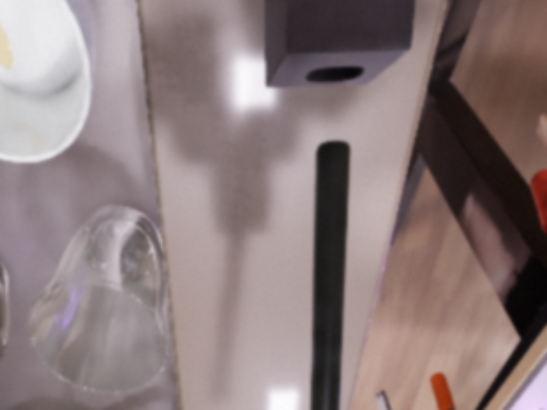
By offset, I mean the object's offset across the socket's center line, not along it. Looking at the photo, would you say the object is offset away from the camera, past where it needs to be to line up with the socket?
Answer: No
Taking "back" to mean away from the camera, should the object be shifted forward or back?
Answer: back
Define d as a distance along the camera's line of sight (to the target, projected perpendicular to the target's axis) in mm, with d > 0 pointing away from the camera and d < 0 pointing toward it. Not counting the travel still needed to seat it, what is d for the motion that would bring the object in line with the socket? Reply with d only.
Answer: 8
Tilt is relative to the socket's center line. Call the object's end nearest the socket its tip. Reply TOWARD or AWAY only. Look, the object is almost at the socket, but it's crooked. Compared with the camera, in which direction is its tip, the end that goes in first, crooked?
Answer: AWAY
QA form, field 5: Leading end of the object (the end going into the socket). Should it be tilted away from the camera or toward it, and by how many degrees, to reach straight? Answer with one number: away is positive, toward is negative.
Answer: -7°
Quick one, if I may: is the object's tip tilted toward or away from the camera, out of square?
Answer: Away
